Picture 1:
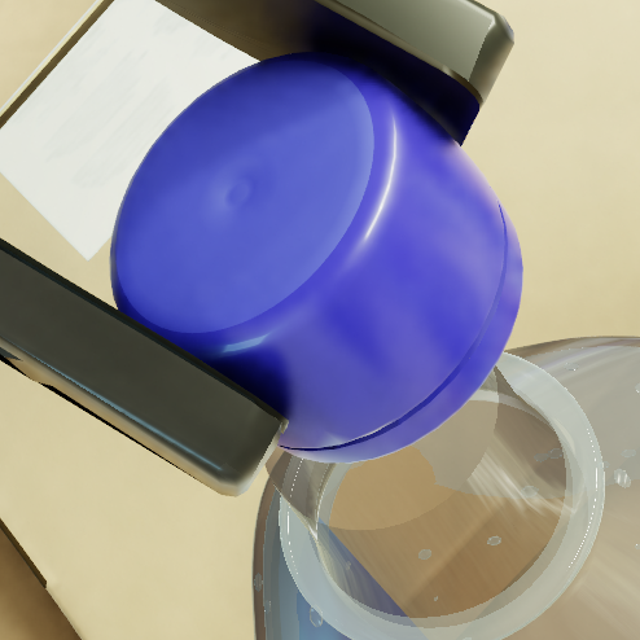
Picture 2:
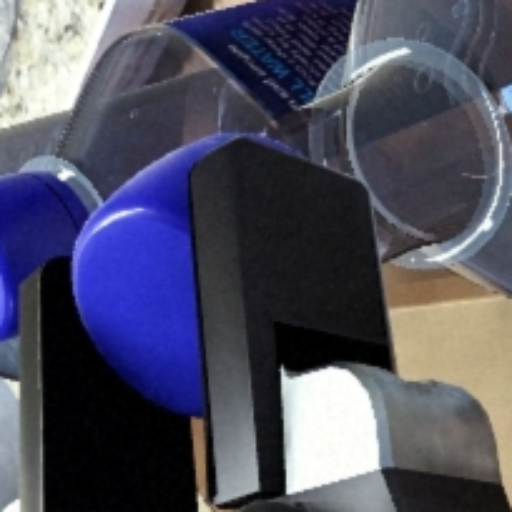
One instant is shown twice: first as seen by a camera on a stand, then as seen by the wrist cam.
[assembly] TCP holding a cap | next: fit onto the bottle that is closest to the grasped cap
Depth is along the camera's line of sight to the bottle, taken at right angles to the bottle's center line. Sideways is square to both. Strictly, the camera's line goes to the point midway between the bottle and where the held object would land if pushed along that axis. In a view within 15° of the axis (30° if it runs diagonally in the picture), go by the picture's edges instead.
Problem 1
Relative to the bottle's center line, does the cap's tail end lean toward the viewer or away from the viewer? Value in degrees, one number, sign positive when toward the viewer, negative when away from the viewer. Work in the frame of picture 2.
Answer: 7
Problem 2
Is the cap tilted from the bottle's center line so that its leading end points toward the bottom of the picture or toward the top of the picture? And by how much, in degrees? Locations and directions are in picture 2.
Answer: 10 degrees up
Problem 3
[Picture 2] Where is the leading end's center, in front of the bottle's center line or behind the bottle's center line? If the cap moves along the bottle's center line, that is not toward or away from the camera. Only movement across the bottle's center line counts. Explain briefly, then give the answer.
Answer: Picture 2: leading end at x=260, y=236, bottle at x=321, y=194
Picture 1: leading end at x=378, y=317, bottle at x=375, y=413
Let g be the gap along the axis, d the offset away from picture 2's camera, and s the offset downward in picture 2
s ≈ 1.5 mm
In picture 2 it looks 9.3 mm out along the axis: 0.68 g + 0.74 d - 0.01 s = 9.3
In picture 1 it looks 5.3 mm across the axis (right is positive): 0.95 d - 0.31 s = 5.3
Solving: g = 7.1 mm, d = 6.1 mm
Final answer: Behind
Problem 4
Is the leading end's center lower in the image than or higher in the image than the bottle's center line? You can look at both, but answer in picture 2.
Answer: Lower
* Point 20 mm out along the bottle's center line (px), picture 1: x=296, y=306
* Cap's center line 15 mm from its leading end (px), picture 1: x=285, y=234
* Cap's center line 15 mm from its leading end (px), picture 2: x=196, y=290
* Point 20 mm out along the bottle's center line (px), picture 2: x=214, y=243
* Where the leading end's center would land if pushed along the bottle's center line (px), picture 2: x=295, y=219
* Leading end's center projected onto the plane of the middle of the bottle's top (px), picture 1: x=403, y=354
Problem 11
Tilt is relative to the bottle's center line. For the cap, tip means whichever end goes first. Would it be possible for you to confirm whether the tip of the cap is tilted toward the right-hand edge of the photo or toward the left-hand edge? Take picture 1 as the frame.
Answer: It is tilted toward the right-hand edge.
